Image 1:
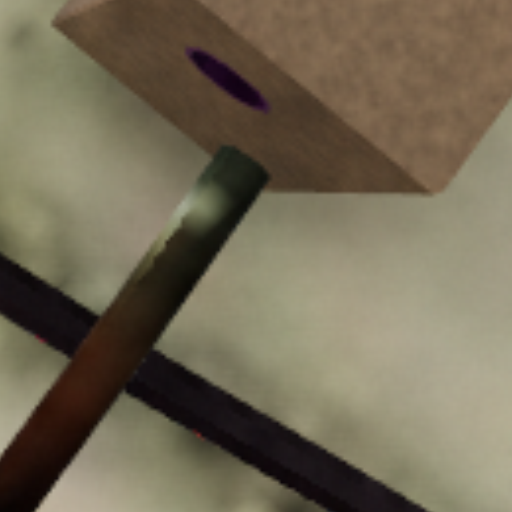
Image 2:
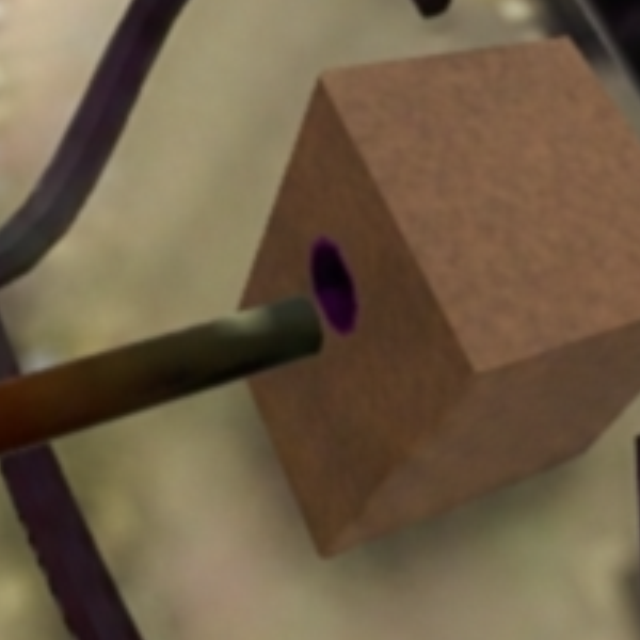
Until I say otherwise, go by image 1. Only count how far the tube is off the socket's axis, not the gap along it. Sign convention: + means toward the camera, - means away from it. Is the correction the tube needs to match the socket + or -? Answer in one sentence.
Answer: The correction is -.
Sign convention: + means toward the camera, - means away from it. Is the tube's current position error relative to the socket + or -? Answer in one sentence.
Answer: The error is +.
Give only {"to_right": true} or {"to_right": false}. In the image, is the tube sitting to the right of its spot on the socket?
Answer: {"to_right": true}
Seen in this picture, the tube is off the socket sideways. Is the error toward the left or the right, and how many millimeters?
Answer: Toward the right, 6 mm
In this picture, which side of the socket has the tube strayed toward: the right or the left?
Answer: It has strayed toward the right.
